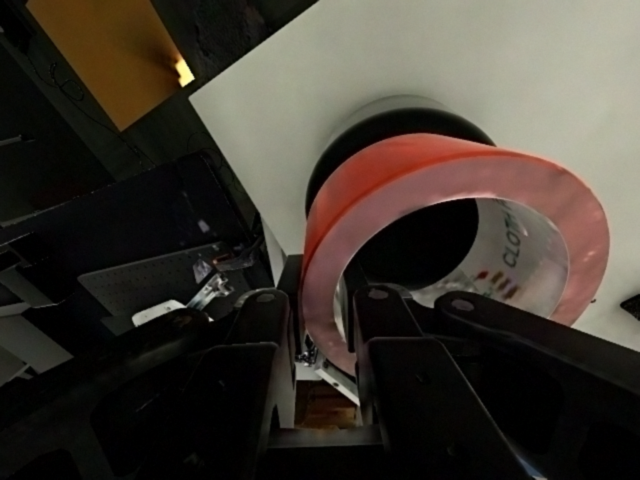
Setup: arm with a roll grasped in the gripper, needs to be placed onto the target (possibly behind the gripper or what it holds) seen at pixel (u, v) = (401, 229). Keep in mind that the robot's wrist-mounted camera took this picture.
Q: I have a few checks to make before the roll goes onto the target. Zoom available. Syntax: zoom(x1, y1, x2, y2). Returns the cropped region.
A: zoom(230, 80, 610, 460)
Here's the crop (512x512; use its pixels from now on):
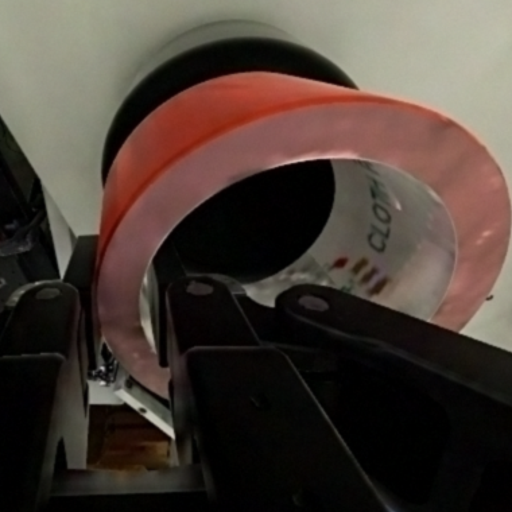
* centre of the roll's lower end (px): (232, 212)
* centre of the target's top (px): (230, 200)
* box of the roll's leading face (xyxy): [102, 71, 367, 307]
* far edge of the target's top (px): (242, 275)
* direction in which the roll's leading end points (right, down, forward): [-0.01, -0.48, 0.88]
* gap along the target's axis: 12.5 mm
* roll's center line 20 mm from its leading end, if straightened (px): (237, 243)
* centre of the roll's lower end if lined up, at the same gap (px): (233, 216)
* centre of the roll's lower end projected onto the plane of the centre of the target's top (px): (229, 196)
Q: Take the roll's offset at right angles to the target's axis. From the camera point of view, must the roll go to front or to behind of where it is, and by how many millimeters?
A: To behind, 2.0 mm
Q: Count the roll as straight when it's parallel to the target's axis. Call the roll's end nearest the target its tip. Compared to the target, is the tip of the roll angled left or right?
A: Left.
